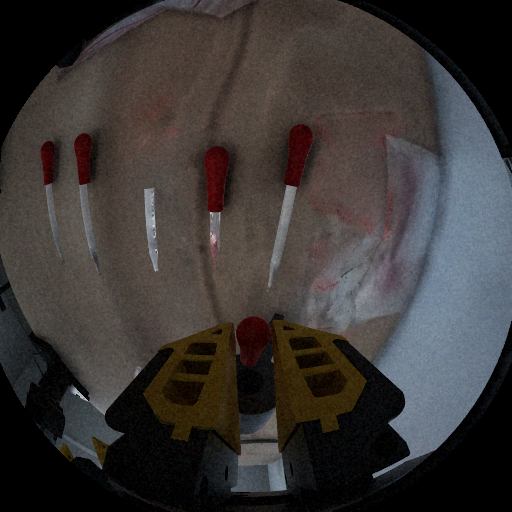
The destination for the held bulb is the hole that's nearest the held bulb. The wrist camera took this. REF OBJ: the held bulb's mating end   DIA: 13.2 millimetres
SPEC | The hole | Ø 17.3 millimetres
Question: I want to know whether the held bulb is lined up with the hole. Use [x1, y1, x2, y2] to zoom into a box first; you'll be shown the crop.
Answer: [160, 260, 330, 430]
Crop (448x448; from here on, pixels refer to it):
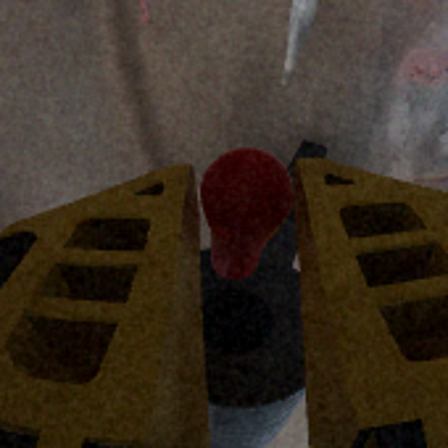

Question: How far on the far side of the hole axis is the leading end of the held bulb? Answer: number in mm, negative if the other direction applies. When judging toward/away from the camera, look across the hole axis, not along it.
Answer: 9.7

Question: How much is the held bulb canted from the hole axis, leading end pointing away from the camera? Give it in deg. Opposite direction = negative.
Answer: 16.9

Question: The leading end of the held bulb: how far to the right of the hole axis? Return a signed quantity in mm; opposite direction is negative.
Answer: -3.4

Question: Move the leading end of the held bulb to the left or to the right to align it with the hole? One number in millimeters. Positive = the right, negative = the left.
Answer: 3.4

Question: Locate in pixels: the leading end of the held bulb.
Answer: (234, 259)

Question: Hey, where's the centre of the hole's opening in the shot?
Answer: (235, 319)

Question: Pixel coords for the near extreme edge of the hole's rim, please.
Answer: (228, 351)

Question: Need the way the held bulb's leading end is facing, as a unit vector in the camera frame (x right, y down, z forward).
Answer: [-0.09, 0.77, 0.63]

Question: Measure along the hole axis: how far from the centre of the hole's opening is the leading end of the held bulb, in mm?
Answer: 10.0 mm

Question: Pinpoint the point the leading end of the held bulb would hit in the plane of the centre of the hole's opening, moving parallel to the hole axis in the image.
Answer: (229, 283)
